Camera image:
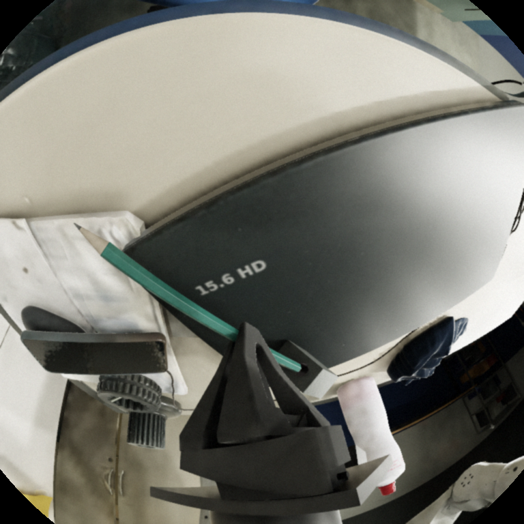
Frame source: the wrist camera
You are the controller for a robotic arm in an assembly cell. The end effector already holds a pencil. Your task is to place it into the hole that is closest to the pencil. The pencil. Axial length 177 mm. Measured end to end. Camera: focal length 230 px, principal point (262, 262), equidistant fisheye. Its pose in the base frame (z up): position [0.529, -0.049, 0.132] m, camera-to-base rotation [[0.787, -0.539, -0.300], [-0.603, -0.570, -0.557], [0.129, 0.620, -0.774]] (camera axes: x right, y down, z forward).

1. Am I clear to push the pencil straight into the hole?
No. Move the pencil 2 mm to the far side. Then push it straight in.

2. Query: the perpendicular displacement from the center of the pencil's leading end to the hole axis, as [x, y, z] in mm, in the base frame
[-1.1, 0.0, -1.6]

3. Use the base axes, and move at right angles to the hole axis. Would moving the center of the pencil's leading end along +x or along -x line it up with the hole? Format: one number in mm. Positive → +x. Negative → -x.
-1

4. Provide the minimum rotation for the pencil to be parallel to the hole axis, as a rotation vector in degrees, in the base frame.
[0, 0, 0]

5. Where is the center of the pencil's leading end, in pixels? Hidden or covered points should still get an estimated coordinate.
(298, 368)

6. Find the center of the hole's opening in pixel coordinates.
(301, 369)

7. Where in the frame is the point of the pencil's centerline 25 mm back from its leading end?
(281, 359)

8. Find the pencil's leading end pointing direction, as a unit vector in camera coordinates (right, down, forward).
[0.60, 0.57, 0.56]
